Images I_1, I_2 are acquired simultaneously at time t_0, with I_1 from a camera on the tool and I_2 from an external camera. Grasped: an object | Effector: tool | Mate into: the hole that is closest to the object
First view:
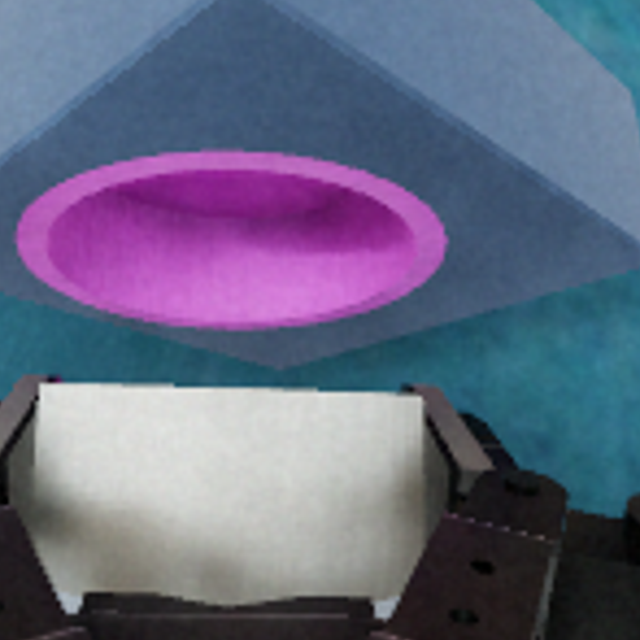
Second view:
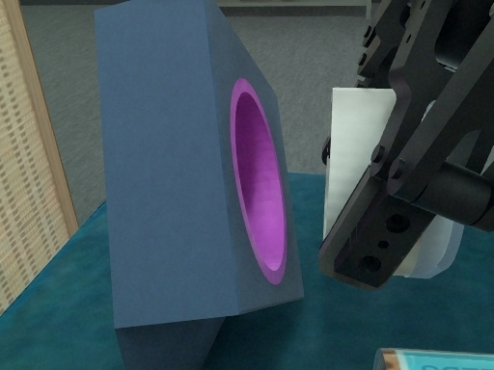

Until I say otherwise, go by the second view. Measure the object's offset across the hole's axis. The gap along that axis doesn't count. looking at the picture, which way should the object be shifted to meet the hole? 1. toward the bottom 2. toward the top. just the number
2

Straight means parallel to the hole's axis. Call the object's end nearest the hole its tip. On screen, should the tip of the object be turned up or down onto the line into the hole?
down

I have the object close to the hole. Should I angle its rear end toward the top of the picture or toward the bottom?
Top

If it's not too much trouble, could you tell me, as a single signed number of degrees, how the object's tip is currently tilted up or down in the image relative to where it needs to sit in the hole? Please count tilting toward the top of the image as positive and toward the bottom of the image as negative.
+13°

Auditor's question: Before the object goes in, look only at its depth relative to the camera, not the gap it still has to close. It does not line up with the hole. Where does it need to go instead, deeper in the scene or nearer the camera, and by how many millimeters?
Nearer the camera, 2.4 mm

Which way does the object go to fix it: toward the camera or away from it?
Toward the camera, 2.4 mm.

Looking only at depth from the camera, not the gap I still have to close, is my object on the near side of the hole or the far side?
It's on the far side.

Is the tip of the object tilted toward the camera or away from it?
toward
